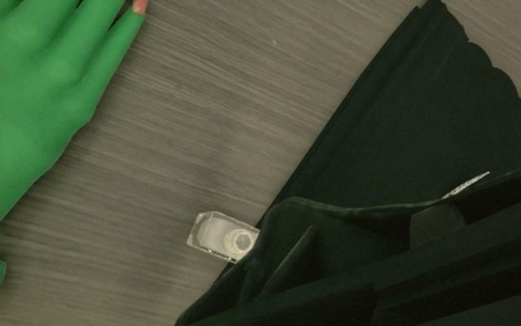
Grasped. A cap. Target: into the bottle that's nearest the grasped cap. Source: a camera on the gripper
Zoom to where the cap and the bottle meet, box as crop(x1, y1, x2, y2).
crop(200, 180, 300, 280)
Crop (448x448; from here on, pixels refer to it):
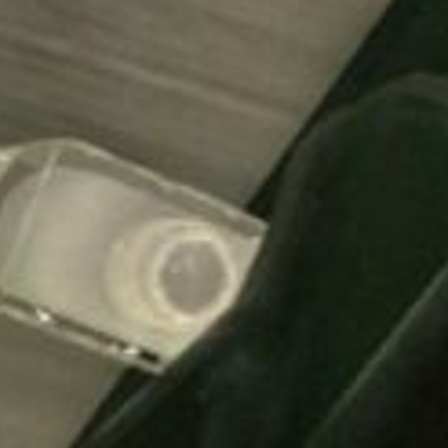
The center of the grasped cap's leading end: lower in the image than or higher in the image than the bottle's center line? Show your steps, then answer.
Leading end at x=237, y=251, bottle at x=193, y=276
Gap along the axis ≈ 1.5 mm
Pushed straight in, it lands at x=232, y=251
Its miss has a component of 30.0 px up in the image
Scale that way ≈ 9.56 px/mm
Offset = 30.0 / 9.56 = 3.1 mm
So: higher
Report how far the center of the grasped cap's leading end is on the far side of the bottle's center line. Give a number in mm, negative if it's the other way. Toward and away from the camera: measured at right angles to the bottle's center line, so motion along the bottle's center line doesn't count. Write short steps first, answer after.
Leading end at x=237, y=251, bottle at x=193, y=276
Gap along the axis ≈ 1.5 mm
Pushed straight in, it lands at x=232, y=251
Its miss has a component of 35.3 px away from the camera
Scale that way ≈ 8.75 px/mm
Offset = 35.3 / 8.75 = 4.0 mm
So: 4.0
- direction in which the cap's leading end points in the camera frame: [-0.55, 0.09, 0.83]
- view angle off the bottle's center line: 21 degrees
